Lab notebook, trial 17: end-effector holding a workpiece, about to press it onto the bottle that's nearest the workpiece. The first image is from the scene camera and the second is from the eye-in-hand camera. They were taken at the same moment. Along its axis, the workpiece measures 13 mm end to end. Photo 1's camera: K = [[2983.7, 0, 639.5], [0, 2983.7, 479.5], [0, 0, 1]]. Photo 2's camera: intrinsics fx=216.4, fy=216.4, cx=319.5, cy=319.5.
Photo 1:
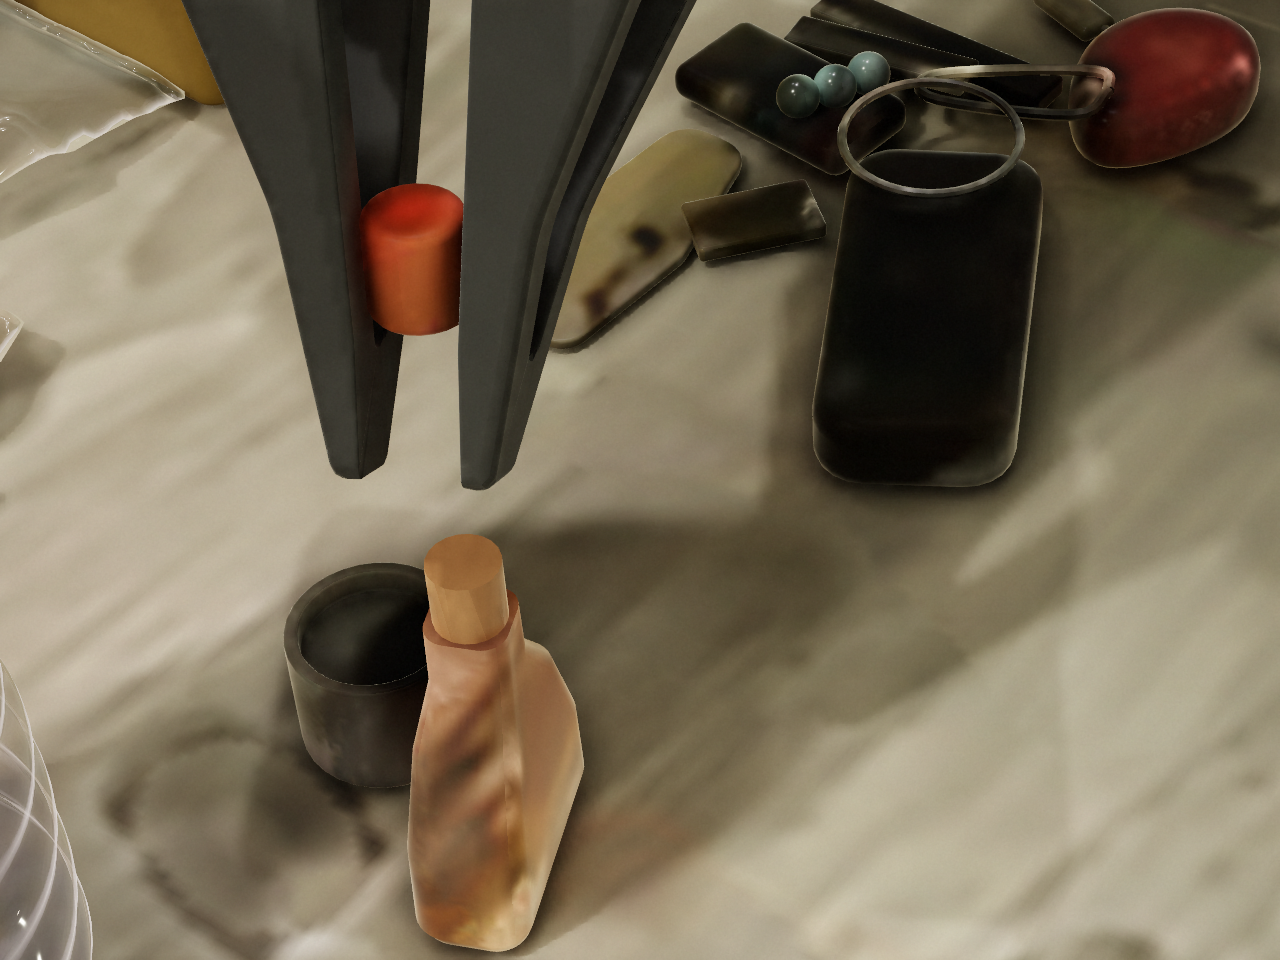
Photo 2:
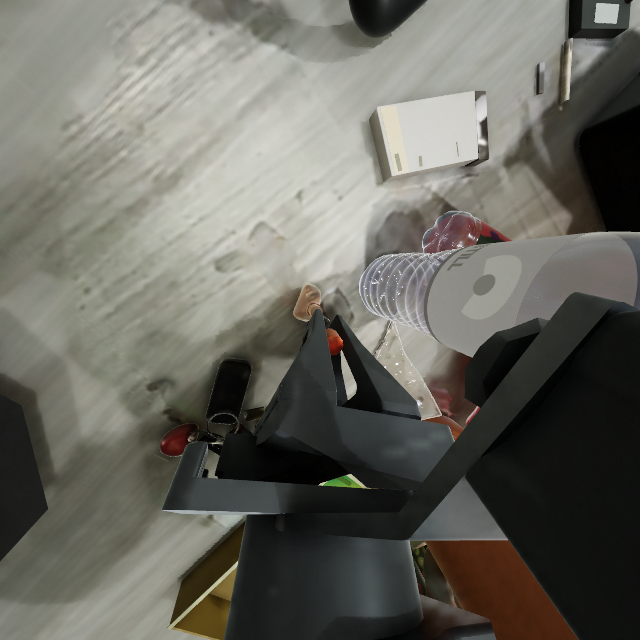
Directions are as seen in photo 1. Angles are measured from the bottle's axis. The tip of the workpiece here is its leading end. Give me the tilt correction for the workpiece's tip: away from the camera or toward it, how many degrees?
Away from the camera, 4.0°
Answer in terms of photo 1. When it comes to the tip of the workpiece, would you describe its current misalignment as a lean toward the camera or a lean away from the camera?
Toward
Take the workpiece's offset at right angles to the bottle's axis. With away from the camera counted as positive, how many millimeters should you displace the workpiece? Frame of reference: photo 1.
-9.5 mm
